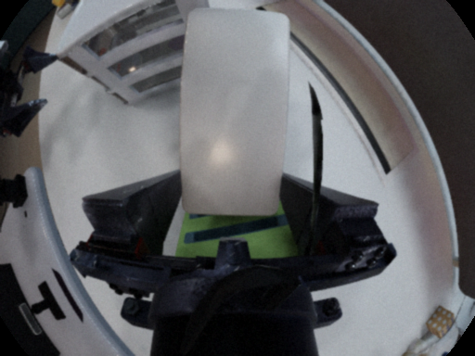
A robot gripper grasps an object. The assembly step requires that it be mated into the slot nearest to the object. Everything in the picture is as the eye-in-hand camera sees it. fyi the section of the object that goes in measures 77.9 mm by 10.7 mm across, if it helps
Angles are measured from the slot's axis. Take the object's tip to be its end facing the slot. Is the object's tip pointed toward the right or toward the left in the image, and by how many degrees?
Toward the left, 16°

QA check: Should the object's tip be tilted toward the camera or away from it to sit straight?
The tip should be tilted 9° away from the camera.

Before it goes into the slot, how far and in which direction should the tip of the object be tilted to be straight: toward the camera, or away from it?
9° away from the camera

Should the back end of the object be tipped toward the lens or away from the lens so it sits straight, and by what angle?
Toward the lens, 9°

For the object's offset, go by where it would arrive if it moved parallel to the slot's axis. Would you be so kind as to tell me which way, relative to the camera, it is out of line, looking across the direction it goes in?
Toward the camera

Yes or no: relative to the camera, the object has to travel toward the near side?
No
